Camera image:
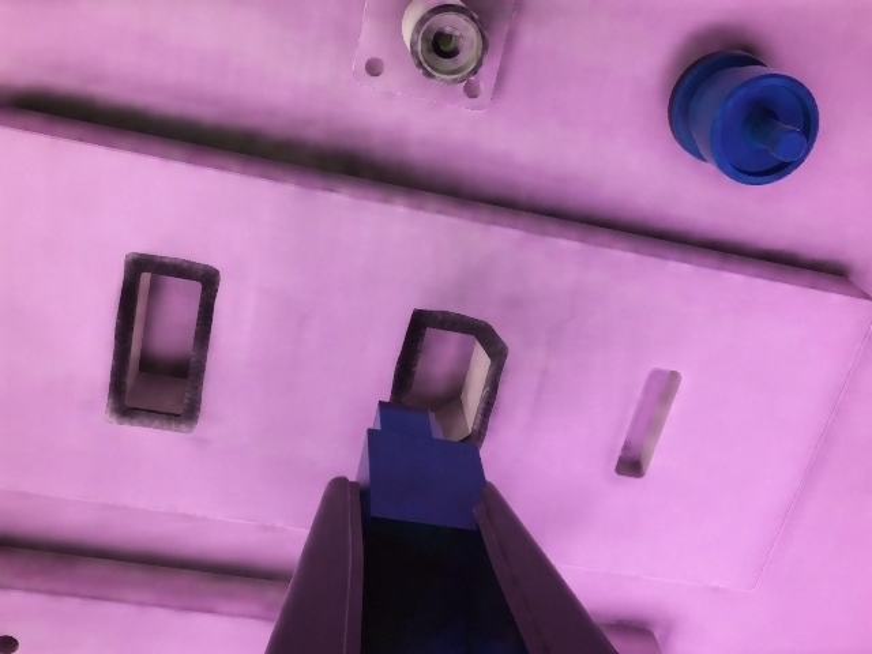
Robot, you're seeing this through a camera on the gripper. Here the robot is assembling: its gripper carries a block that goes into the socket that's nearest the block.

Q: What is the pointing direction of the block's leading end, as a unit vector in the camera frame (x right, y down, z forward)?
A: [-0.09, -0.41, 0.91]
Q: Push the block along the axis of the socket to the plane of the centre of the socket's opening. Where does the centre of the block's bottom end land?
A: (390, 403)
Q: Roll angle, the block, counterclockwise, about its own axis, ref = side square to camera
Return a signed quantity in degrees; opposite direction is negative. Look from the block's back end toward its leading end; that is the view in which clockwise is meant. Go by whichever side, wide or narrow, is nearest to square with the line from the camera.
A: -16.5
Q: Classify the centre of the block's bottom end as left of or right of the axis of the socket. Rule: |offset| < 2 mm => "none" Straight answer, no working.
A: Left
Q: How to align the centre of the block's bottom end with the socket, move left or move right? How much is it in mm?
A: Right, 7.5 mm
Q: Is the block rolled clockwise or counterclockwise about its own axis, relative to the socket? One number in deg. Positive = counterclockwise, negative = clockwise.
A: 0.7
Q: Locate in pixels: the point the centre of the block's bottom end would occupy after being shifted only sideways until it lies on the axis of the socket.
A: (460, 456)
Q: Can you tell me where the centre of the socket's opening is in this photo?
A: (446, 394)
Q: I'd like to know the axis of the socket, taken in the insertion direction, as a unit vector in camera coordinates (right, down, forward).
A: [-0.10, -0.41, 0.91]
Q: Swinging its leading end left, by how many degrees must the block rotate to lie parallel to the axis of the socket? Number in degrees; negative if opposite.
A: 0.5
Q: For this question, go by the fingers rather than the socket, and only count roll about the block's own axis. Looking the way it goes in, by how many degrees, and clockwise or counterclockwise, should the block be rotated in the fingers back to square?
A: It should be rotated 8.8° counterclockwise back to square.
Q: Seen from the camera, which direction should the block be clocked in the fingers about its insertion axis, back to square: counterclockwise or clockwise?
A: counterclockwise
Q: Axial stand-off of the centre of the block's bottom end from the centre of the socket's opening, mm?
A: 15.6 mm
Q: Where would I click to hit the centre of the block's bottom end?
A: (397, 466)
